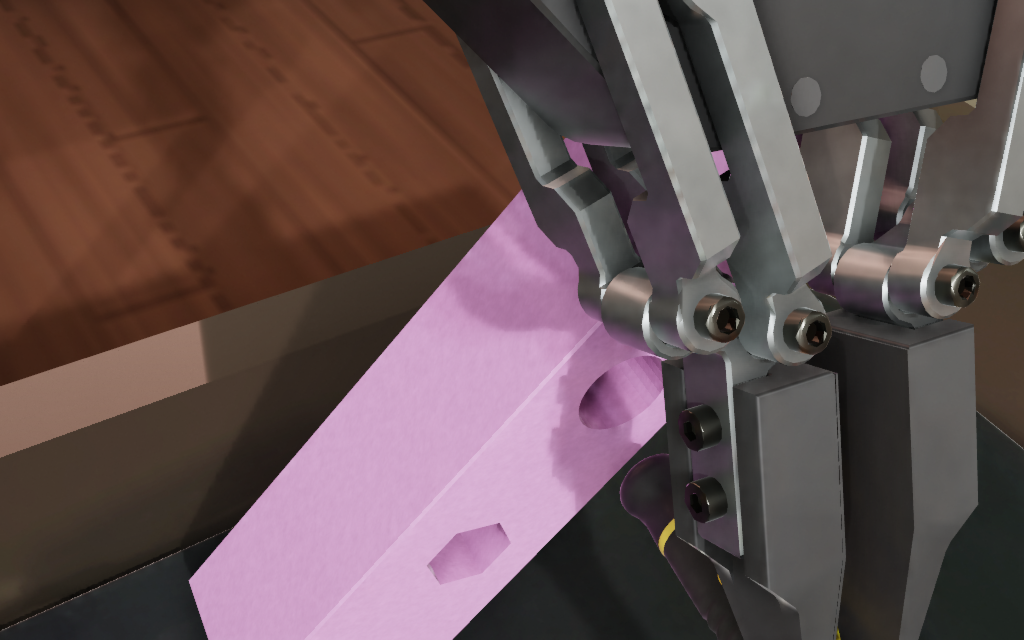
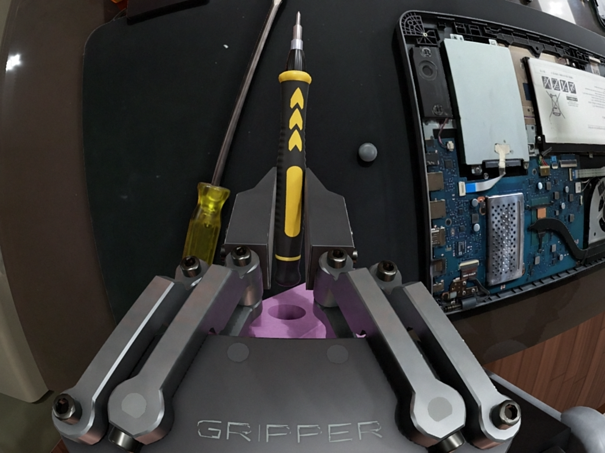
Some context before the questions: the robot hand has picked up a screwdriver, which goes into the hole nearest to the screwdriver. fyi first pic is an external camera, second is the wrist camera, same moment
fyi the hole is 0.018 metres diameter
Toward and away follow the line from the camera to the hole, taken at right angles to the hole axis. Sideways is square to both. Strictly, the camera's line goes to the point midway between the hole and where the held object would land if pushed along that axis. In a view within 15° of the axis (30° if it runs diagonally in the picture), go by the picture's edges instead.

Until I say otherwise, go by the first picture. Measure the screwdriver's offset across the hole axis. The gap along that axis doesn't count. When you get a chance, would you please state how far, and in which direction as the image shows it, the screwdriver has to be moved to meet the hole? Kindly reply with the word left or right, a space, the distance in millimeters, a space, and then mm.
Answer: right 5 mm

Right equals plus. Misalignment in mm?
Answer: -5 mm

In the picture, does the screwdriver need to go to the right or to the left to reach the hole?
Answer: It needs to go to the right.

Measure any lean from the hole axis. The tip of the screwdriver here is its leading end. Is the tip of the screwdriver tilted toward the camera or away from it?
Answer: away

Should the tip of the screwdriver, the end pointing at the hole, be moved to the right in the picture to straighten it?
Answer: Yes

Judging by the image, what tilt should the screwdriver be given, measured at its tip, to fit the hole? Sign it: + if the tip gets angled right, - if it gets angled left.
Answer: 3.1°

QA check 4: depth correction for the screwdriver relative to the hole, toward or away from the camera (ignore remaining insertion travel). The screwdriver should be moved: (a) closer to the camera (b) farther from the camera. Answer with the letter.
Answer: a

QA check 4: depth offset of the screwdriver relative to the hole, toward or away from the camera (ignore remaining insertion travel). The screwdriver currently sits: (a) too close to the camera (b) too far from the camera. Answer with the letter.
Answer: b
